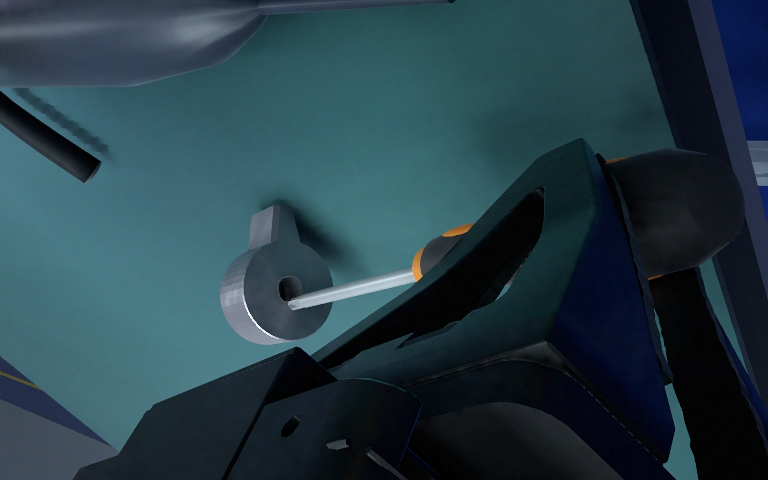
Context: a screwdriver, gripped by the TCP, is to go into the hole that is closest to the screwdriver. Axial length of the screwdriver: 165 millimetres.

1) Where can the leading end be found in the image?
x=290, y=304
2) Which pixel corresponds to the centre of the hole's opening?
x=289, y=289
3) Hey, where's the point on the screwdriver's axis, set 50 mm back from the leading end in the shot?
x=369, y=284
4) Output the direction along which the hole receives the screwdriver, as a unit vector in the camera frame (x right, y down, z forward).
[-0.54, 0.17, 0.82]
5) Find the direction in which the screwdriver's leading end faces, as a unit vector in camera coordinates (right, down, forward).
[-0.53, 0.17, 0.83]
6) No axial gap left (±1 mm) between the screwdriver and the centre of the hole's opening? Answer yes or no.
yes
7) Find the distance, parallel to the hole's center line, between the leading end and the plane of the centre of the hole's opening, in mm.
0.5 mm
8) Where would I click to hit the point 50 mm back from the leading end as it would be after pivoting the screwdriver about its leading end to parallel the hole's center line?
x=371, y=285
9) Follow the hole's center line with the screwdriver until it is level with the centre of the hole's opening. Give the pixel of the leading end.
x=289, y=304
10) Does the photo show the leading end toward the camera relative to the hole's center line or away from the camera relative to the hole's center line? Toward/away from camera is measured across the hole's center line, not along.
toward
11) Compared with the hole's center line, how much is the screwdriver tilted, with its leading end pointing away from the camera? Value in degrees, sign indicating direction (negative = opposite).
1
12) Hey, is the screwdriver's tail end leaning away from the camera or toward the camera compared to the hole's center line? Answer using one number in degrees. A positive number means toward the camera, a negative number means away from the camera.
1
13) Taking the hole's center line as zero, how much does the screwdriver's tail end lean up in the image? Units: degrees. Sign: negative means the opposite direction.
0
